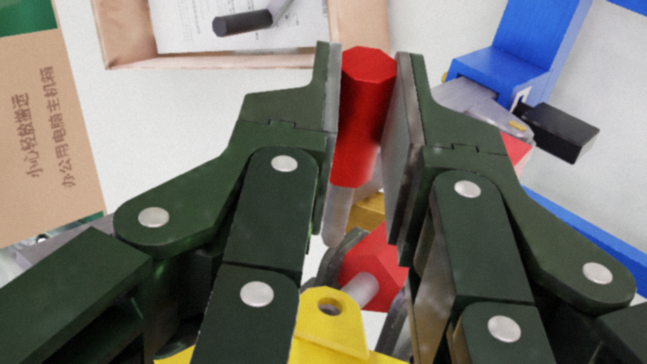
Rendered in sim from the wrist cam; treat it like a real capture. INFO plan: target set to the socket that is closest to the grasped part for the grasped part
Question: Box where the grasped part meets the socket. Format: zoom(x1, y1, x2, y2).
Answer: zoom(240, 110, 490, 360)
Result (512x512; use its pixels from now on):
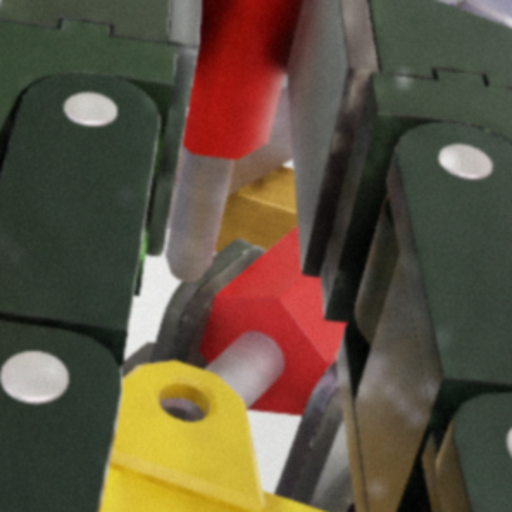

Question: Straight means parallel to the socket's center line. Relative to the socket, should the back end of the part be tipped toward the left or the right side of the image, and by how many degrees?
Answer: Toward the right side, 3.3 degrees

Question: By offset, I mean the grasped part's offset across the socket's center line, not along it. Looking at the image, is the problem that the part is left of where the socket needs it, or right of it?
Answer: It's left of it.

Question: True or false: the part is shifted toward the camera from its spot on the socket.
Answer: False

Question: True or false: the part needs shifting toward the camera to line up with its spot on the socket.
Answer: True

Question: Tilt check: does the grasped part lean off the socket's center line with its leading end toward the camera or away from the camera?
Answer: away

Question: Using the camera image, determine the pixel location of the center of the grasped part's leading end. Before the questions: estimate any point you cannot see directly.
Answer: [186, 268]

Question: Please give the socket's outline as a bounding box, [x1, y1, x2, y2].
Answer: [159, 380, 211, 418]

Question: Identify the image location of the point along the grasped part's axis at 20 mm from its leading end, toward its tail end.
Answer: [208, 158]

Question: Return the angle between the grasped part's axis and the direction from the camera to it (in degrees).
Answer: 40.6 degrees

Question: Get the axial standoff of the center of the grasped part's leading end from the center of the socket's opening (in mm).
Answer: 8 mm

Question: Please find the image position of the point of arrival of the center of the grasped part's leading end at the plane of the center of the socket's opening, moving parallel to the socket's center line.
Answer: [170, 319]

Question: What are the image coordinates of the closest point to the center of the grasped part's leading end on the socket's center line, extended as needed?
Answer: [202, 347]
